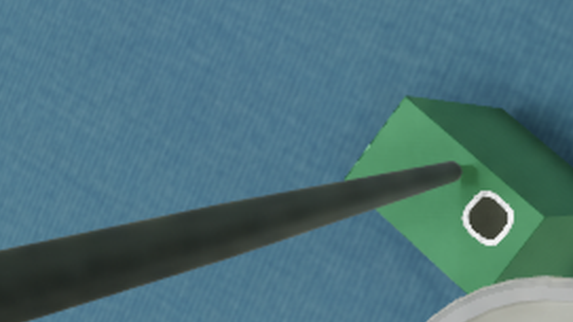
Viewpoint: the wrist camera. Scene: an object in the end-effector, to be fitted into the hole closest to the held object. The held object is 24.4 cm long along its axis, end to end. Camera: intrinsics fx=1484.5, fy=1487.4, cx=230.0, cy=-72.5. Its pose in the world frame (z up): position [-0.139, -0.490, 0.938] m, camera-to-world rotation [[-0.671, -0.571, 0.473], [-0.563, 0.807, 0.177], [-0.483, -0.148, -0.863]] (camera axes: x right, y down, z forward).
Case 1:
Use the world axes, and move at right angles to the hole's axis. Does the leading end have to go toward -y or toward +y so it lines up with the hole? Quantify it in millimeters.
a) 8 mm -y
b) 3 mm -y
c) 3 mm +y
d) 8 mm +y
c
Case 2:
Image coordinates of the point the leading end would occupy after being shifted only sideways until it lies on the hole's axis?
[478, 218]
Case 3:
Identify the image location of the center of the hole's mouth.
[487, 218]
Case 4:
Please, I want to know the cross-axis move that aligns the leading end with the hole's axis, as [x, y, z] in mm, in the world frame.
[-7.9, 3.3, 0.0]
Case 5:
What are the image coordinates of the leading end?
[453, 171]
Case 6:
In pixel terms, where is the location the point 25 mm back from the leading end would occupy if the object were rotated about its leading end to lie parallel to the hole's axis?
[394, 170]
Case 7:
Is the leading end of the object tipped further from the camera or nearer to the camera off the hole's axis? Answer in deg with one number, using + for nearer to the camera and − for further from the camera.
-1
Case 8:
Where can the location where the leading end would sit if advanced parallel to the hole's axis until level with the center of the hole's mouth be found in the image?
[463, 171]
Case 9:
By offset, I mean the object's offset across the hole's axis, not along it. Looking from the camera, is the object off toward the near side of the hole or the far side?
Far side
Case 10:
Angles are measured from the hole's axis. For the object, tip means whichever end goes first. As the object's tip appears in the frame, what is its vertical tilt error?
Tip tilted up
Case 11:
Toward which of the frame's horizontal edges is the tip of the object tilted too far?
Toward the top edge
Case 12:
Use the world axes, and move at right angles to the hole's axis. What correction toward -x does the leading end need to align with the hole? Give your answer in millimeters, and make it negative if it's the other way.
8
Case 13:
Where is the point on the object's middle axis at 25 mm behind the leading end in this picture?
[397, 185]
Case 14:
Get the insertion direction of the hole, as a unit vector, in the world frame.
[0.00, 0.00, -1.00]
